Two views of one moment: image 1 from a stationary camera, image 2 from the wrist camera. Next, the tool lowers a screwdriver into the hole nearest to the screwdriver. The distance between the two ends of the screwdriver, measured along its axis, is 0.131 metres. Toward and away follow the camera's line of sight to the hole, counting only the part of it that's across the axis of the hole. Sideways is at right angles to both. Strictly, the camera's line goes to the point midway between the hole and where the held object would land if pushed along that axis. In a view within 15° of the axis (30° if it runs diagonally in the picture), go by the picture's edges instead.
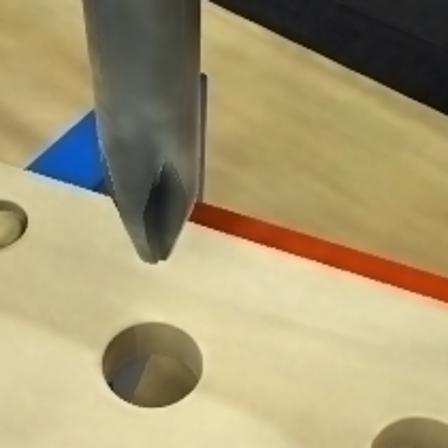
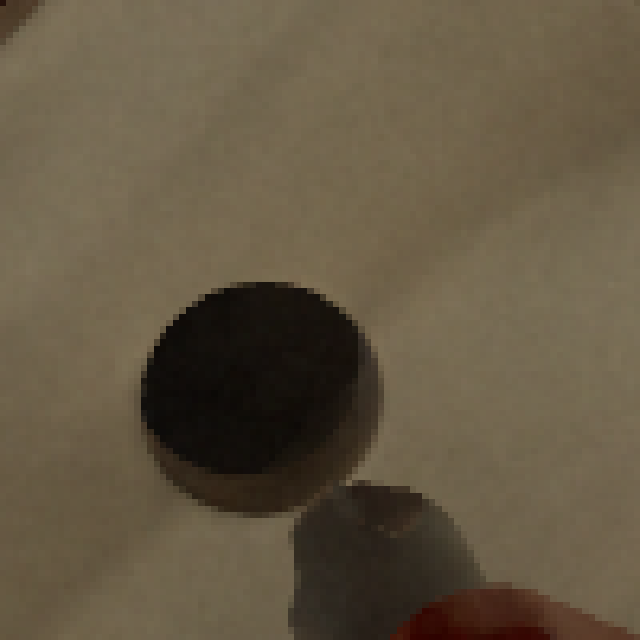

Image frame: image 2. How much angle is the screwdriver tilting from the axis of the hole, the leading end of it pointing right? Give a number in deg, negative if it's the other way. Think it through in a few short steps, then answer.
Leading end at (345, 515)
20 mm back along its center line: (397, 625)
If it were straight, that would be at (395, 620)
The difference has a component of 0.1 px right
At about 19.47 px/mm, that's 0.1 / 19.47 = 0.0 mm
Its tail end leans asin(0.0 / 20) = 0° that way
Answer: 0
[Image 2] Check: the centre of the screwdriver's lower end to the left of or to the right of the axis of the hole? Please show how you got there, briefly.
Leading end at (345, 515), hole at (261, 399)
Gap along the axis ≈ 27.6 mm
Pushed straight in, it lands at (287, 393)
Its miss has a component of 26.3 px right
Scale that way ≈ 16.37 px/mm
Offset = 26.3 / 16.37 = 1.6 mm
Answer: right
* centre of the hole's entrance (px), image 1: (152, 363)
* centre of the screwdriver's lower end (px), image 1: (154, 251)
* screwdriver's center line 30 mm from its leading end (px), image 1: (144, 47)
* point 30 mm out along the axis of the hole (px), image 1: (146, 230)
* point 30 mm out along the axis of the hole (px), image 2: (322, 534)
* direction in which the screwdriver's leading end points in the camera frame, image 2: [0.00, -0.28, 0.96]
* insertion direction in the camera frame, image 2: [0.00, -0.26, 0.96]
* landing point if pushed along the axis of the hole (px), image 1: (158, 371)
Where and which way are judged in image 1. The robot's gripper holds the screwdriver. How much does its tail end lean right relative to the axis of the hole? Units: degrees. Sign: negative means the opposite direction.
-1
